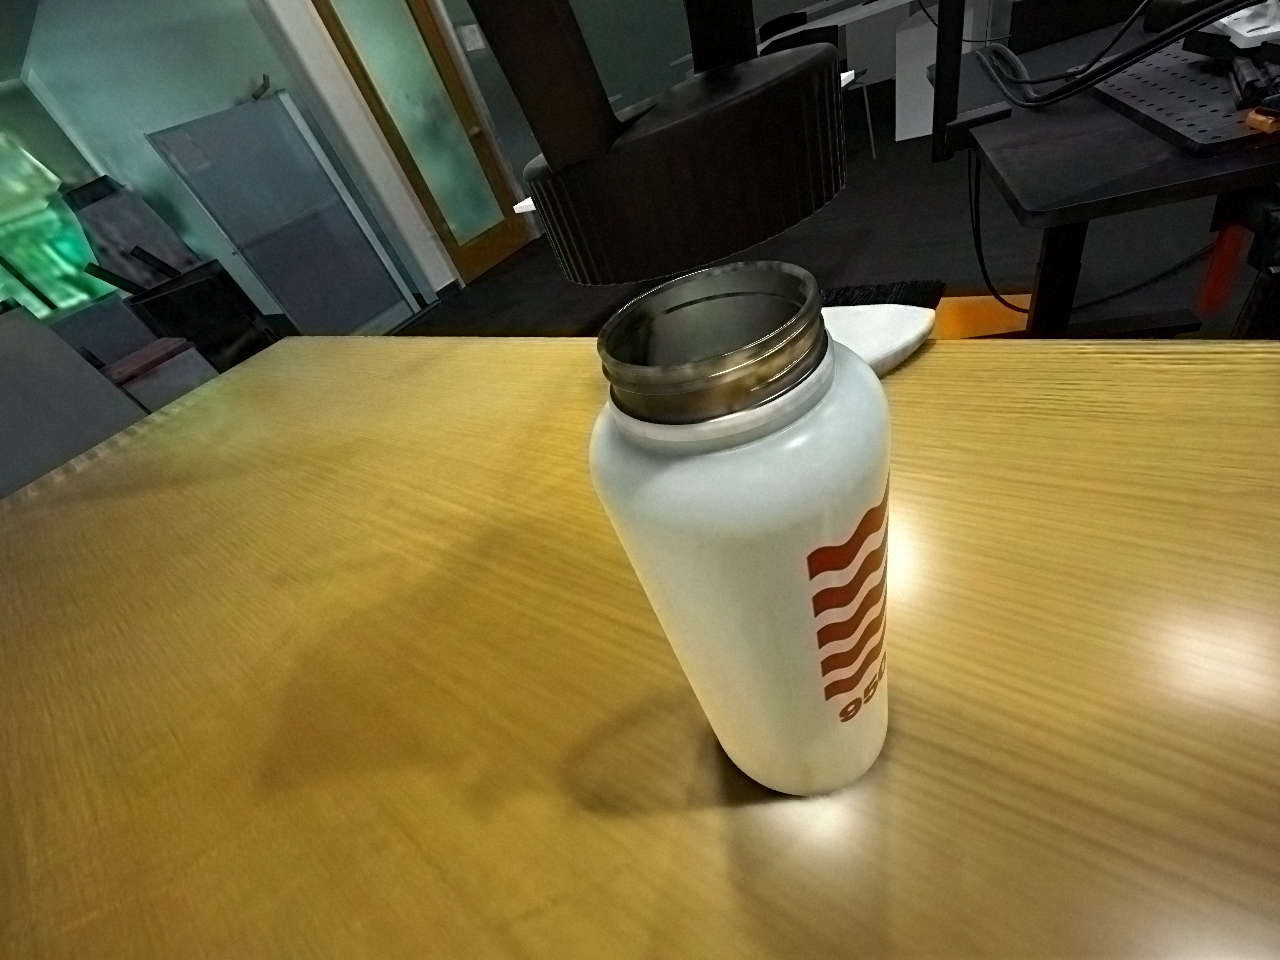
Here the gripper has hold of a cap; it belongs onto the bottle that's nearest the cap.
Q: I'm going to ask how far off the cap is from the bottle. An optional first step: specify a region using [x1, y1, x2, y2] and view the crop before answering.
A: [430, 0, 990, 560]
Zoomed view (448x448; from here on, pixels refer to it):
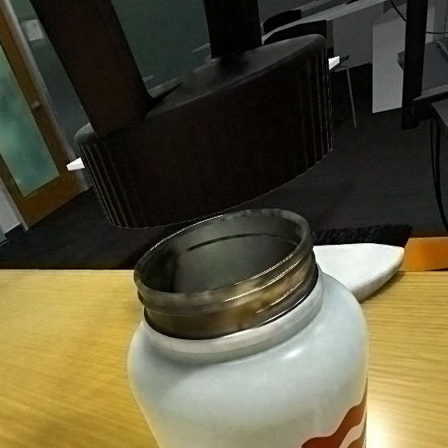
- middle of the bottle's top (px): [216, 246]
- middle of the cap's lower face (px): [211, 176]
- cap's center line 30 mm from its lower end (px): [182, 54]
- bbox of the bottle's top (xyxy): [132, 207, 309, 295]
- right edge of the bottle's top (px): [308, 219]
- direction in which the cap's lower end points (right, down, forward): [0.32, 0.73, 0.60]
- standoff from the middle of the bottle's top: 0.020 m
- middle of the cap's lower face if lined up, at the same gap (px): [200, 182]
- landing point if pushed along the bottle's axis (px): [226, 241]
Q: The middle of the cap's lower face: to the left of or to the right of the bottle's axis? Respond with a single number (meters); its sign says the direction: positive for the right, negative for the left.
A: 0.003
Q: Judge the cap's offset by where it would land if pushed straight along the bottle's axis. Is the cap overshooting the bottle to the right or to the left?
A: right
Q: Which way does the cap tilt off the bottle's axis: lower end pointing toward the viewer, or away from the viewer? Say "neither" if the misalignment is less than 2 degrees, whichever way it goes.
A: neither
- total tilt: 1 degree
